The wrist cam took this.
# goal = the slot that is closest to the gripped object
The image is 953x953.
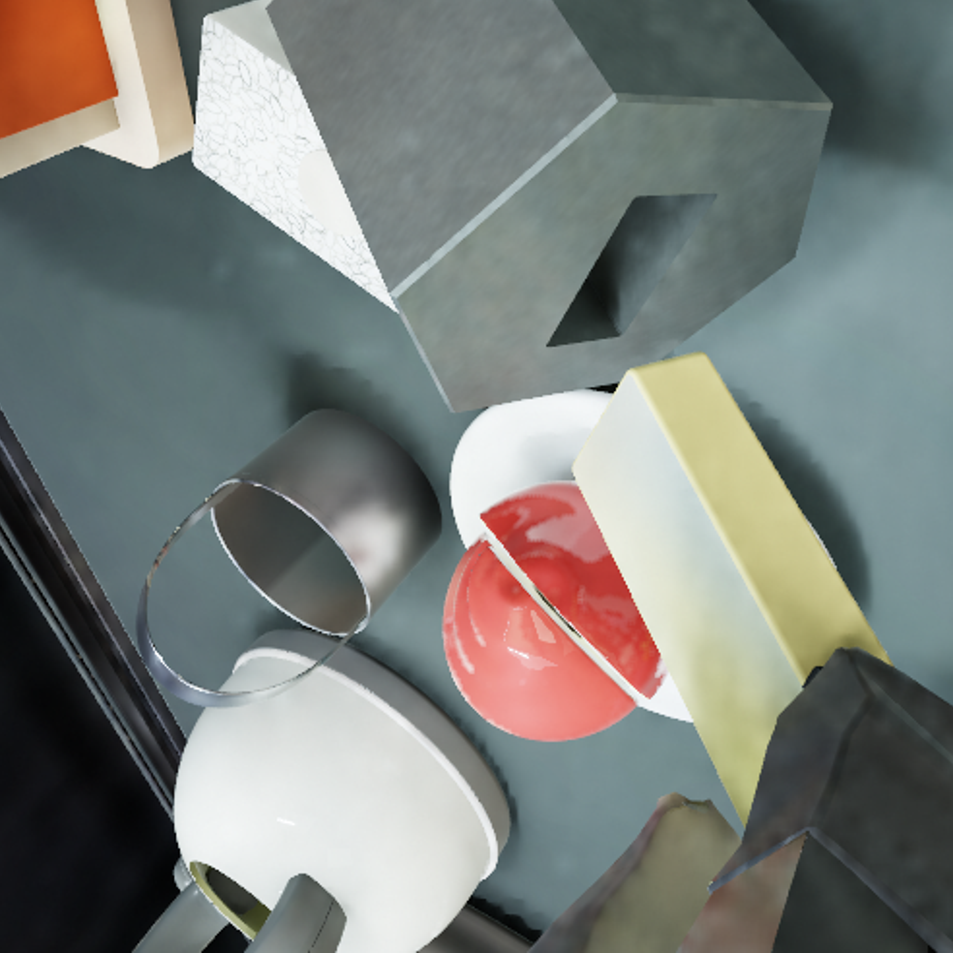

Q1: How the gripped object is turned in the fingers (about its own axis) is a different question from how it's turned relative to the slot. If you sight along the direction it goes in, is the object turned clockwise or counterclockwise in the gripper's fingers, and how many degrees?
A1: Counterclockwise, 14 degrees

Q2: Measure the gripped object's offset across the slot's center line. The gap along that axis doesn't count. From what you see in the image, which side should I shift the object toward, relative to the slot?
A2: The right

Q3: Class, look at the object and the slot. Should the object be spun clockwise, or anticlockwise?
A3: clockwise

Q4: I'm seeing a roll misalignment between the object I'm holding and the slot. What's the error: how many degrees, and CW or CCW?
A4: 7° CCW

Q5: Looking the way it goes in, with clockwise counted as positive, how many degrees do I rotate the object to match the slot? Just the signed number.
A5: +7

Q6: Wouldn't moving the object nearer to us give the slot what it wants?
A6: Yes

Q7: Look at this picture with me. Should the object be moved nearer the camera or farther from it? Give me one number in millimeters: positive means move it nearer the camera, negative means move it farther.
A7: +11 mm
